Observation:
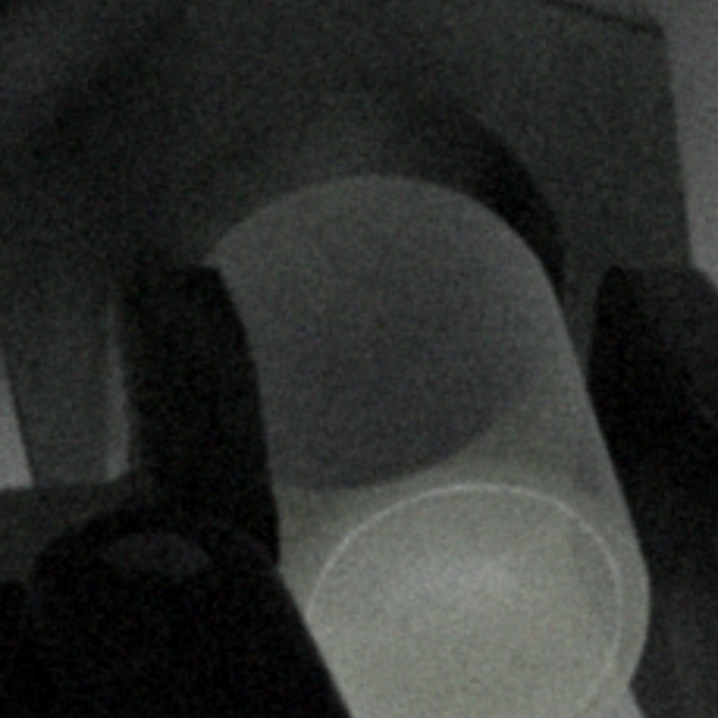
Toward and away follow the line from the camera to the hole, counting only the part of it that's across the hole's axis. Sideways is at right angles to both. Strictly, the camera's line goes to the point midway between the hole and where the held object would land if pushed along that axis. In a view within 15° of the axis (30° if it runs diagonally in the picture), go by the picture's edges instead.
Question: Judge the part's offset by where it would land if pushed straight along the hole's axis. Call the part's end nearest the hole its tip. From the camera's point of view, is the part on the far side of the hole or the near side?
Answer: The far side
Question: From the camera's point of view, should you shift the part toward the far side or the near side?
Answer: The near side
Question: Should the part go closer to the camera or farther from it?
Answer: Closer
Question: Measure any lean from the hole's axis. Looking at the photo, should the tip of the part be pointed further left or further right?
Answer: It should be pointed further left.
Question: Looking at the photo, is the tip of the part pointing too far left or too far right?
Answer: It's pointing too far right.
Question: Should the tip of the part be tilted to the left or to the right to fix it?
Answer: The tip should be tilted to the left.
